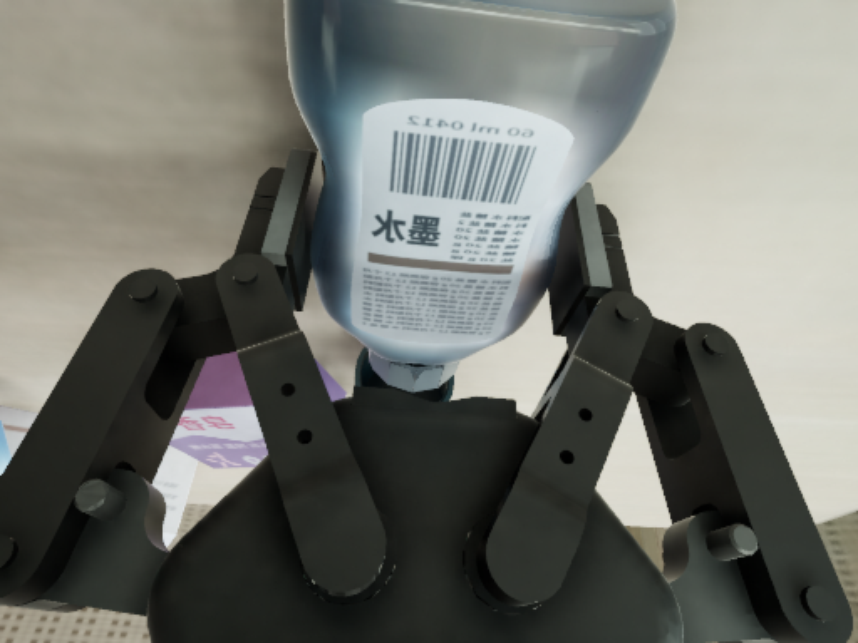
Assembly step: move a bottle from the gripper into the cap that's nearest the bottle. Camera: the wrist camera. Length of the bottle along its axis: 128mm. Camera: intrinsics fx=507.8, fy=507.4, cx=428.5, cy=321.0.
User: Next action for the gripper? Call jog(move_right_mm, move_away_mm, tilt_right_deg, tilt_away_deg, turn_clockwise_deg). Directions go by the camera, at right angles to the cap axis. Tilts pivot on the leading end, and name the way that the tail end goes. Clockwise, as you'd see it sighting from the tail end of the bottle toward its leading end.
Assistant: jog(-2.2, -1.4, -1, 1, 0)
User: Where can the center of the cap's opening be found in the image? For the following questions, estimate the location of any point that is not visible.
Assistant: (404, 374)
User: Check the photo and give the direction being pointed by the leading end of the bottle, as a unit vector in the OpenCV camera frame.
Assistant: [-0.12, 0.54, 0.83]
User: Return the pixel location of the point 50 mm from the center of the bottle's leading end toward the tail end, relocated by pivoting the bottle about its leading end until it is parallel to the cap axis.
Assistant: (427, 259)
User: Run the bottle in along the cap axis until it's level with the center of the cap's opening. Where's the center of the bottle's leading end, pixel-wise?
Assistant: (410, 372)
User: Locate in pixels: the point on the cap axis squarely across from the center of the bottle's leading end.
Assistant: (407, 351)
